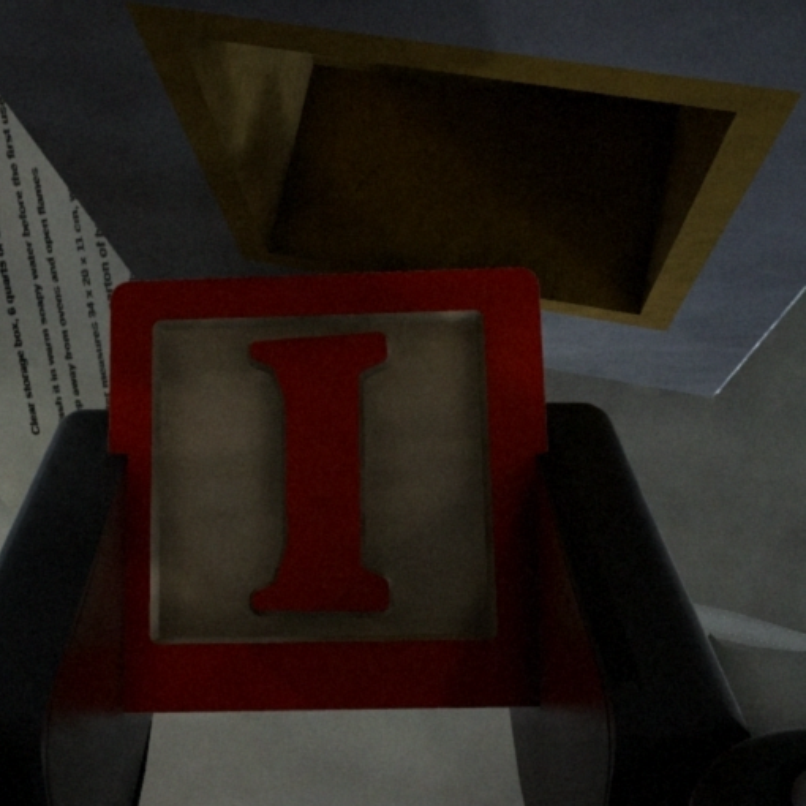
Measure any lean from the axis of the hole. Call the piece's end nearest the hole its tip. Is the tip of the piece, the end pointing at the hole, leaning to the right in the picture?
No
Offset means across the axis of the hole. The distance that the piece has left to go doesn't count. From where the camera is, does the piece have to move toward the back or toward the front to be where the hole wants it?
front
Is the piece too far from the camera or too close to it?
Too far from the camera, by 15 mm.
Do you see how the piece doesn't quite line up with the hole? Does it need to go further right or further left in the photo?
It needs to go further right.
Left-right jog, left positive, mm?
-6 mm
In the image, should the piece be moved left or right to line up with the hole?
Right
